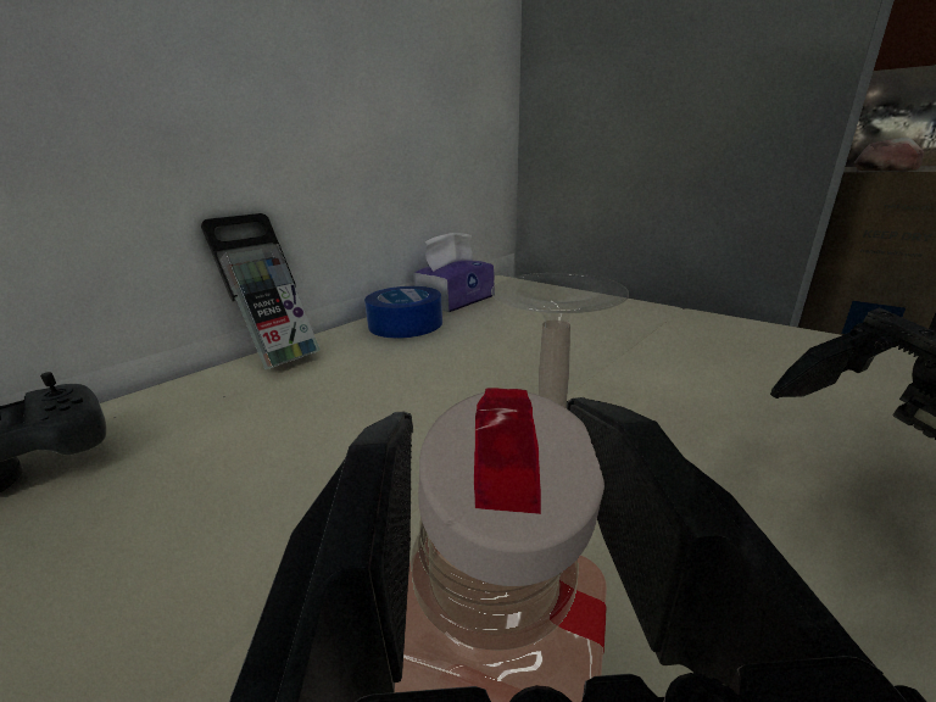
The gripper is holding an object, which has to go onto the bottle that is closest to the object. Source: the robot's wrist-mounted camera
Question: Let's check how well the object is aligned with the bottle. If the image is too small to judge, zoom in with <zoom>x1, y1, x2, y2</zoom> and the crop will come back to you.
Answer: <zoom>390, 360, 680, 650</zoom>
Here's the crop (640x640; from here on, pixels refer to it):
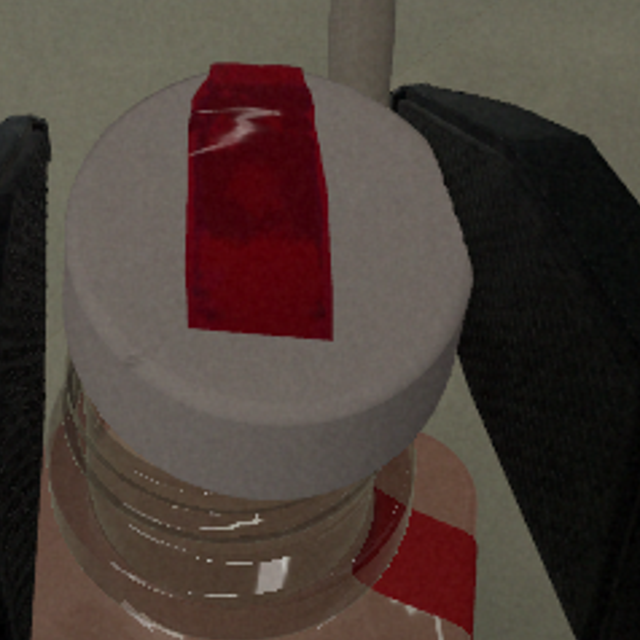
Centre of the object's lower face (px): (258, 291)
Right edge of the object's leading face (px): (455, 300)
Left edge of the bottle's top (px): (65, 344)
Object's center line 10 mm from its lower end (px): (264, 238)
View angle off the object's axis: 29°
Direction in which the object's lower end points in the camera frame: [0.01, 0.73, 0.68]
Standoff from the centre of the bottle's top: 8.4 mm
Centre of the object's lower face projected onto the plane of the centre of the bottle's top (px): (258, 353)
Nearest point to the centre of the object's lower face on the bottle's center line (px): (227, 287)

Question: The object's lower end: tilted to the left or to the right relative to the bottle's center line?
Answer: Left

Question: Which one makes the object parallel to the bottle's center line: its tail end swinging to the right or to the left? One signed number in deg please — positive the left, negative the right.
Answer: 3

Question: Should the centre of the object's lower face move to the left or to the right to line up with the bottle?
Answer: Left

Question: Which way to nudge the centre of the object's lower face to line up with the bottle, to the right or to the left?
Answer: Left

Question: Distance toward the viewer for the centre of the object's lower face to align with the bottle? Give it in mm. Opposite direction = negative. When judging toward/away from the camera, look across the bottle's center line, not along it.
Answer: -0.6

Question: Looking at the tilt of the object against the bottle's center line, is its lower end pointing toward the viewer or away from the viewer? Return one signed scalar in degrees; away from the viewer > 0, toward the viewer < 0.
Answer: 19

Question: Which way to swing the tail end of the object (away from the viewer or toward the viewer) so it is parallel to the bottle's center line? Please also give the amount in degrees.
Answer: 19° away
